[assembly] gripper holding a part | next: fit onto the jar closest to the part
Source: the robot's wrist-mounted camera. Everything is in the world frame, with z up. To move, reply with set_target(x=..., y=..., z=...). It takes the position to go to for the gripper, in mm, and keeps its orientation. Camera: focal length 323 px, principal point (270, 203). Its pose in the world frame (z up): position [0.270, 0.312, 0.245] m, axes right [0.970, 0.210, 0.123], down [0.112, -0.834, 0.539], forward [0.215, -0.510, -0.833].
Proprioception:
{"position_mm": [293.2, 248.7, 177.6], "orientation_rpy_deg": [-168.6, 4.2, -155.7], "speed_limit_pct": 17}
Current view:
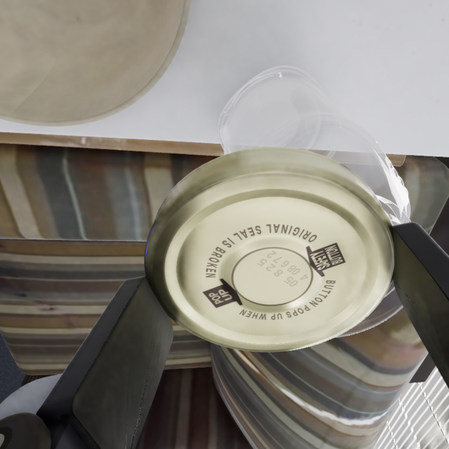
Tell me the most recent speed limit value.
17%

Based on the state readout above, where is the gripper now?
[293.2, 248.7, 177.6]

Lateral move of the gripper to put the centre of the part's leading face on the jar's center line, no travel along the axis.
set_target(x=324.3, y=231.8, z=177.6)
